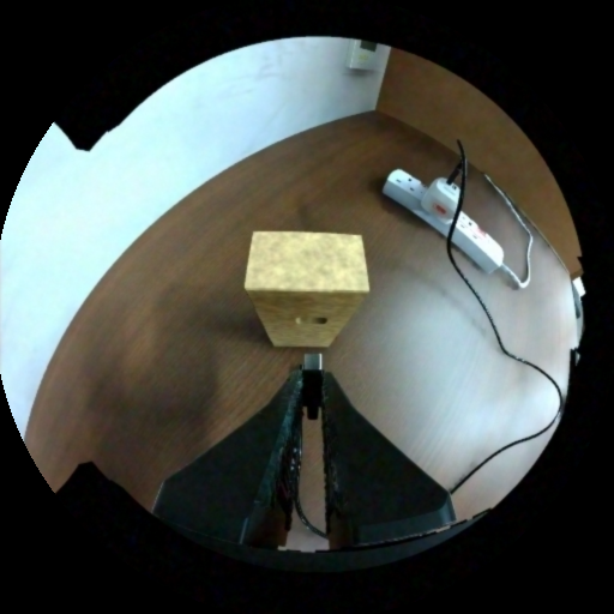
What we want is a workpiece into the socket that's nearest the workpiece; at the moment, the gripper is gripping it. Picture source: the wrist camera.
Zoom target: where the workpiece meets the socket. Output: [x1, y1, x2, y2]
[230, 270, 380, 420]
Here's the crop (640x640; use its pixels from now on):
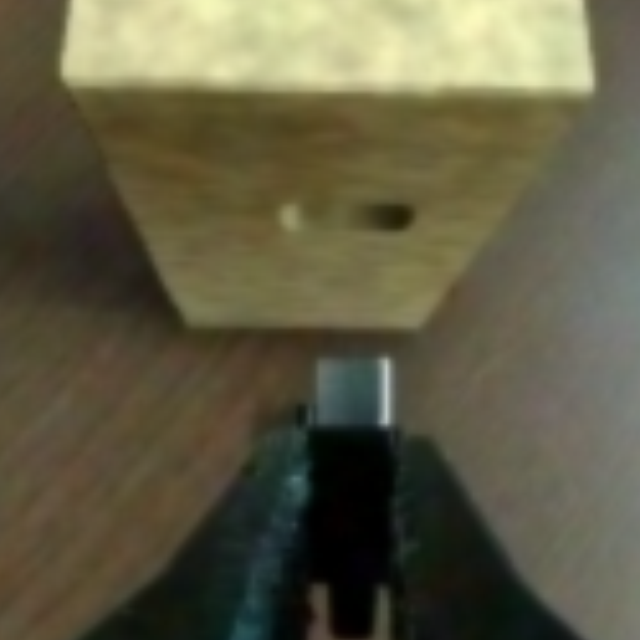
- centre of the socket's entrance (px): (347, 218)
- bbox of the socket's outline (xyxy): [280, 202, 416, 231]
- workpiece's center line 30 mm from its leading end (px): (352, 623)
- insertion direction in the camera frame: [0.00, -0.93, 0.36]
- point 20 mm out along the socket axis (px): (347, 384)
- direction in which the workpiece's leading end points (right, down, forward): [0.01, -0.96, 0.27]
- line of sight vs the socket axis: 73 degrees
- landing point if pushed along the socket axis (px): (353, 209)

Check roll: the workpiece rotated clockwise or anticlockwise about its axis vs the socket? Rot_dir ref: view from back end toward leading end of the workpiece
anticlockwise

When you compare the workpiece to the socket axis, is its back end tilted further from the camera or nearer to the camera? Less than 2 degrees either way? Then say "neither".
further

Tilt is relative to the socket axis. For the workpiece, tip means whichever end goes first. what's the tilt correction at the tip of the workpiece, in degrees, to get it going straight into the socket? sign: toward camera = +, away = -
-6°

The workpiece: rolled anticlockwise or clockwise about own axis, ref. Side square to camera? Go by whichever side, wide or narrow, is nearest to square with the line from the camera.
anticlockwise
